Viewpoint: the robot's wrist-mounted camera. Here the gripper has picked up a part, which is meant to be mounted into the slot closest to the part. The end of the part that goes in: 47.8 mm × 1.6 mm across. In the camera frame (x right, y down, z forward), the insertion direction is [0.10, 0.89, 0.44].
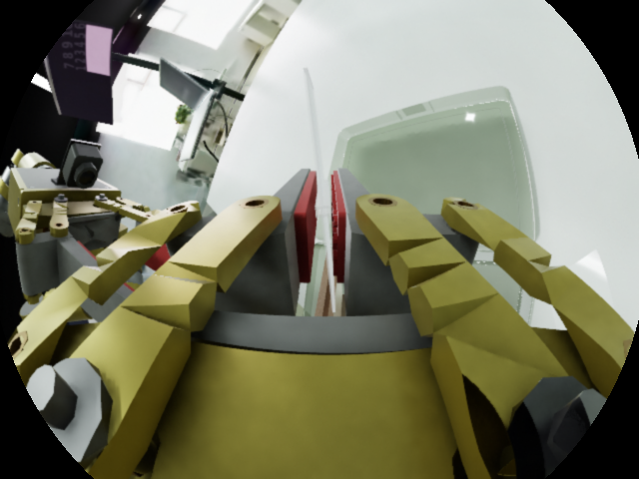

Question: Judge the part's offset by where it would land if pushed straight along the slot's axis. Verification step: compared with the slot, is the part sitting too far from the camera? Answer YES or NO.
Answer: YES
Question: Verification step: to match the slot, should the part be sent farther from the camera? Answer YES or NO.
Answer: NO
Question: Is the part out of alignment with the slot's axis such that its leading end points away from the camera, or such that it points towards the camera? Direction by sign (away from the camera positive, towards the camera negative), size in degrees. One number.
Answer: 1
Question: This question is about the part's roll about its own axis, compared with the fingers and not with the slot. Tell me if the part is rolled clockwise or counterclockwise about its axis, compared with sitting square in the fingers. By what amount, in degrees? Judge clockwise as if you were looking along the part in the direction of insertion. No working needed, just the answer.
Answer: 0°
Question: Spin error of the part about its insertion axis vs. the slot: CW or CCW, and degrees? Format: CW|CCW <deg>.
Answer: CCW 5
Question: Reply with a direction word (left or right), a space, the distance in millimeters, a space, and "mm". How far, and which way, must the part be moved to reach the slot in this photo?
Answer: left 2.8 mm
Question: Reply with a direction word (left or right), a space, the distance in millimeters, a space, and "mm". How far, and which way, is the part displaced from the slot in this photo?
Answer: right 2.8 mm
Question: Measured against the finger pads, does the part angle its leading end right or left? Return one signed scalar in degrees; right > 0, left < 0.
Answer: 5
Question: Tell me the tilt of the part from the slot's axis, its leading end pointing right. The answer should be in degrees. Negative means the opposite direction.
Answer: 1
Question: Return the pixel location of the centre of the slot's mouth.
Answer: (328, 289)
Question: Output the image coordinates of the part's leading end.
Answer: (333, 285)
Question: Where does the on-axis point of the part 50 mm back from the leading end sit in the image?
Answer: (324, 205)
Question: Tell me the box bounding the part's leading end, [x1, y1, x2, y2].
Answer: [331, 263, 335, 313]
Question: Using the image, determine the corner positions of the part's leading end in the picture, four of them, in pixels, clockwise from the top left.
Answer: (331, 263), (333, 263), (335, 313), (332, 313)
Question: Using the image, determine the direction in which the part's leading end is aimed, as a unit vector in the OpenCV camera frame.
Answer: [0.11, 0.88, 0.46]
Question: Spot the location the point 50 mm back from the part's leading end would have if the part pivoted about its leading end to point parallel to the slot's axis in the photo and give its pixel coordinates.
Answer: (326, 204)
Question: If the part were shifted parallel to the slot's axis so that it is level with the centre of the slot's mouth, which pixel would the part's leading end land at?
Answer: (333, 286)
